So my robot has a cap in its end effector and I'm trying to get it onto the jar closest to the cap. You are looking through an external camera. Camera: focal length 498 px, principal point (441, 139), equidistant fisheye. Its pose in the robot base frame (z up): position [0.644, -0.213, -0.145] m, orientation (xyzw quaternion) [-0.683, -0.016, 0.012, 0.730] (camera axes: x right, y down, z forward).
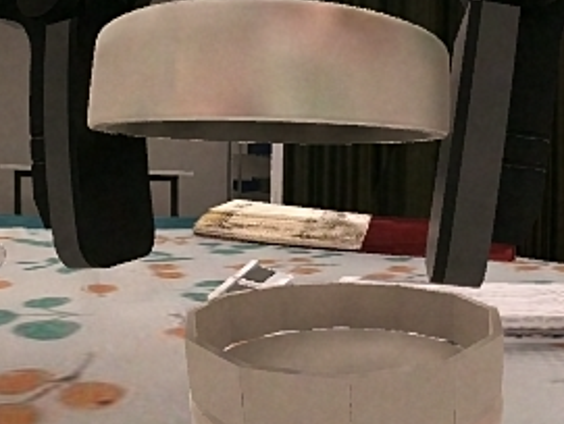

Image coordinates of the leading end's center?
(268, 135)
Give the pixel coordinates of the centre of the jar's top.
(343, 315)
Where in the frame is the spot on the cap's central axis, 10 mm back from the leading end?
(271, 70)
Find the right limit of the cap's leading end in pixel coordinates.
(443, 138)
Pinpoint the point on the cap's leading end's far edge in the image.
(278, 143)
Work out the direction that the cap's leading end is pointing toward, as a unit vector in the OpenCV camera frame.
[0.00, 1.00, -0.06]
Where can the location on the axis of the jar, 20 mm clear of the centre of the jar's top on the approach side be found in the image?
(341, 184)
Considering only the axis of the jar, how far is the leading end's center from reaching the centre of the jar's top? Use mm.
27.2 mm
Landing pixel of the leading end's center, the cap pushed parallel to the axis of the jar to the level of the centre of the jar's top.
(270, 311)
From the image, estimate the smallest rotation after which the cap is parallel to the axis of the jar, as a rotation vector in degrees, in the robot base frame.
[-1, 0, 0]
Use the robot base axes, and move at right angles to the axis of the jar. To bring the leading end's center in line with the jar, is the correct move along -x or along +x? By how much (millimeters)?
11.4 mm +x
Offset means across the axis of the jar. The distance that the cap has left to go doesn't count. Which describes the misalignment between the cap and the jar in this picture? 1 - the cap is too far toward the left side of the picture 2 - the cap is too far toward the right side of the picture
1
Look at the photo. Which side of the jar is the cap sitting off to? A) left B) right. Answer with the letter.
A
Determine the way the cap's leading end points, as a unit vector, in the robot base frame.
[0.00, 0.01, -1.00]
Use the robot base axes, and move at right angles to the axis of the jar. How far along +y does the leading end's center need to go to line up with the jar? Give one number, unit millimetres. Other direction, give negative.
1.0
